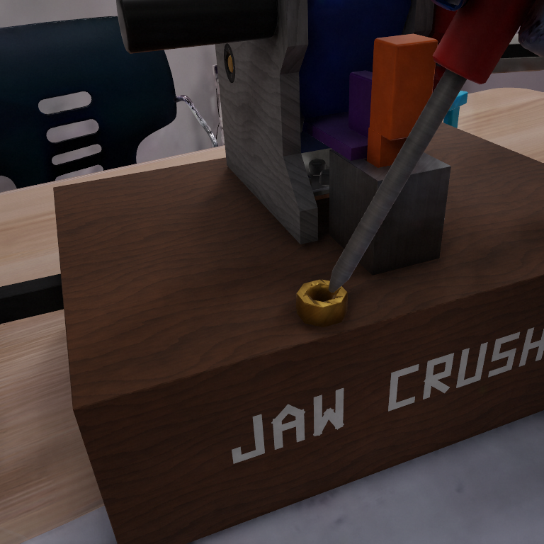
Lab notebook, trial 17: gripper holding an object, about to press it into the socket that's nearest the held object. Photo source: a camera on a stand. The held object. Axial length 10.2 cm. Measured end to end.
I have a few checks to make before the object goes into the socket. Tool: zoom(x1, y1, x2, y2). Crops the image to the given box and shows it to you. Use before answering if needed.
zoom(260, 220, 390, 350)
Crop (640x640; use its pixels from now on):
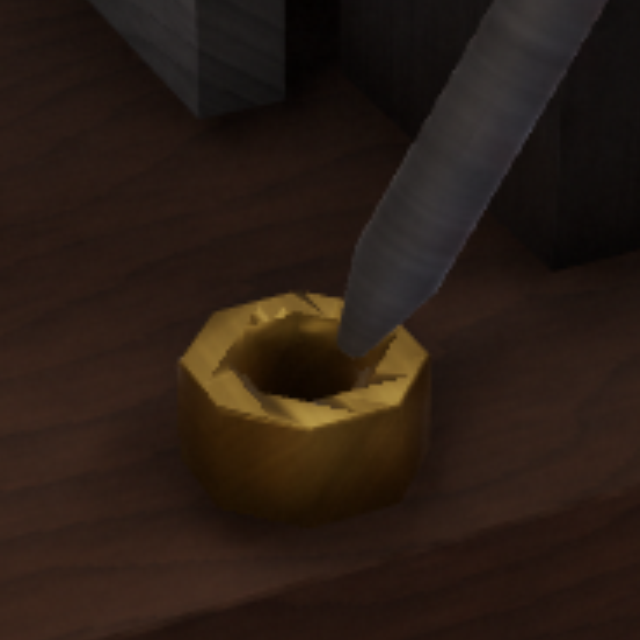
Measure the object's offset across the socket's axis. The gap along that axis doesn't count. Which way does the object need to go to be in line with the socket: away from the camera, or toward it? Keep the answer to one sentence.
It needs to go away from the camera.
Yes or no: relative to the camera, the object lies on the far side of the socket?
No
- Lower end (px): (348, 350)
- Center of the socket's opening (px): (303, 356)
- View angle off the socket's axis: 57°
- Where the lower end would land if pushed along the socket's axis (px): (348, 387)
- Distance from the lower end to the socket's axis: 4.8 mm
